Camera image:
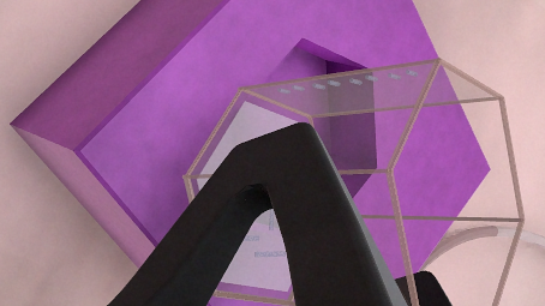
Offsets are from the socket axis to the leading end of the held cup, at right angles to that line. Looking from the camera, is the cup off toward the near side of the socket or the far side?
Near side

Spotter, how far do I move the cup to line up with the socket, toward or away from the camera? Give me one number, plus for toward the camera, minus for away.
-14.5 mm

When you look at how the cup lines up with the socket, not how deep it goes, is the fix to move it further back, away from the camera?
Yes

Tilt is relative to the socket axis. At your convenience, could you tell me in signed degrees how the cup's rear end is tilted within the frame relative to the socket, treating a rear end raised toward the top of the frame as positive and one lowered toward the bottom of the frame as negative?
+15.6°

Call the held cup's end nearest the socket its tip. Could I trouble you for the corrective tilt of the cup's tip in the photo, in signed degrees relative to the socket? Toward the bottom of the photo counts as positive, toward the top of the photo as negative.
-15.6°

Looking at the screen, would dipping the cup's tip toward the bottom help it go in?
No

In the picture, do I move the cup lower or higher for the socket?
Move it higher in the picture.

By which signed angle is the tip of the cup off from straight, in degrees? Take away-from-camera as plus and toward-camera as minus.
-5.3°
